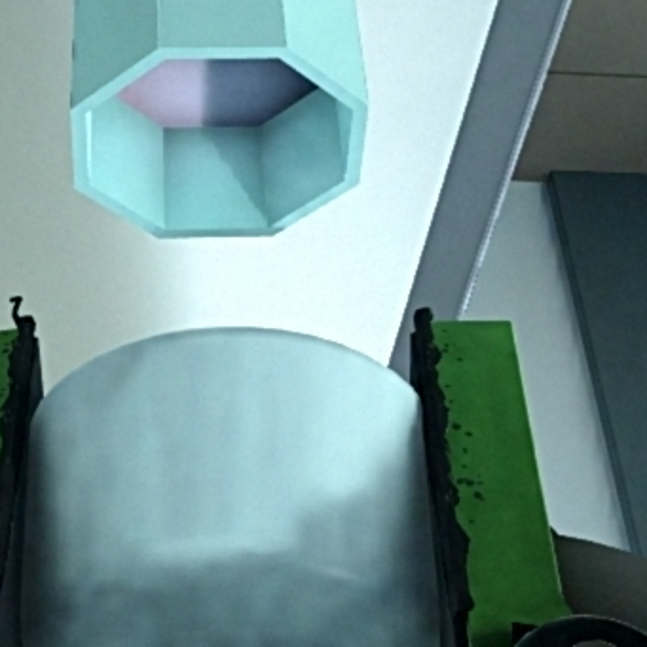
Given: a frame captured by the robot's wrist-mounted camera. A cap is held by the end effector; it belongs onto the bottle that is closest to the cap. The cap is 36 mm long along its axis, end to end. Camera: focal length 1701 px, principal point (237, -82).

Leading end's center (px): (230, 432)
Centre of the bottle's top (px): (219, 148)
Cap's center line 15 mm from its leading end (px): (231, 602)
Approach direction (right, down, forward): [-0.05, -0.67, 0.74]
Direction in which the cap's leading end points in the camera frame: [-0.01, -0.68, 0.74]
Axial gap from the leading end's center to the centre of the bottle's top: 0.0245 m
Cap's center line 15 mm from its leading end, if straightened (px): (238, 601)
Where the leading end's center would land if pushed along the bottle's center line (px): (220, 207)
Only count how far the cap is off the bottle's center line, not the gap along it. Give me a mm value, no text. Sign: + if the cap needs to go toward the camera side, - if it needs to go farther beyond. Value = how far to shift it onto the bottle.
8.8
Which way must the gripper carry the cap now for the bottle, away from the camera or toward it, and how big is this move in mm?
Toward the camera, 8.8 mm.
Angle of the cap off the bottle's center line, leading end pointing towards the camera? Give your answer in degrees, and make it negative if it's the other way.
1
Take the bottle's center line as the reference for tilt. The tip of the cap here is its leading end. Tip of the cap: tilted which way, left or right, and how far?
2° to the right
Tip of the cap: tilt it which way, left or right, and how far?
2° to the left
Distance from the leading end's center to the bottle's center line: 0.0088 m
